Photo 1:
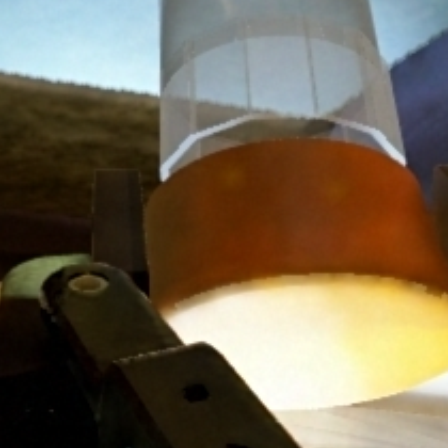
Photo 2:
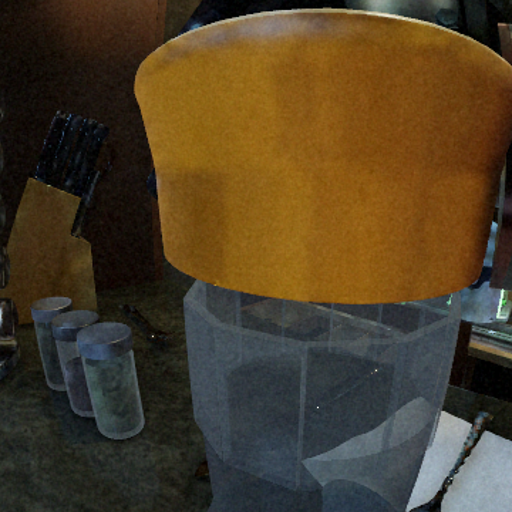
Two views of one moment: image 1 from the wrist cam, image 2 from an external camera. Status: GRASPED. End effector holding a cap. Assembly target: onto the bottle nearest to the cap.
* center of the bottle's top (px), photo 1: (280, 182)
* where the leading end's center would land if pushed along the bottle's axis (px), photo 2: (322, 287)
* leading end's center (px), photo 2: (323, 250)
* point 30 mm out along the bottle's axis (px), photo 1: (296, 355)
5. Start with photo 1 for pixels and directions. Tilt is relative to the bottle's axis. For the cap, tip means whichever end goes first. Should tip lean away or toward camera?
away
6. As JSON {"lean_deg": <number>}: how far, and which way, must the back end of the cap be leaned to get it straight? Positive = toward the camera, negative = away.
{"lean_deg": 2}
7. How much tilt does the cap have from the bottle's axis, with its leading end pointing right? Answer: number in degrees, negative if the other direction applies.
-2
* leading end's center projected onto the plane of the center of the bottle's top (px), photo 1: (278, 182)
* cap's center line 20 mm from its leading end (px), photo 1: (296, 328)
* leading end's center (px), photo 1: (280, 211)
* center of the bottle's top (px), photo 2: (324, 287)
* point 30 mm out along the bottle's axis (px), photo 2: (326, 82)
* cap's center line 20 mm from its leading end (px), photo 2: (328, 111)
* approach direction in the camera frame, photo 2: [0.00, 0.99, 0.16]
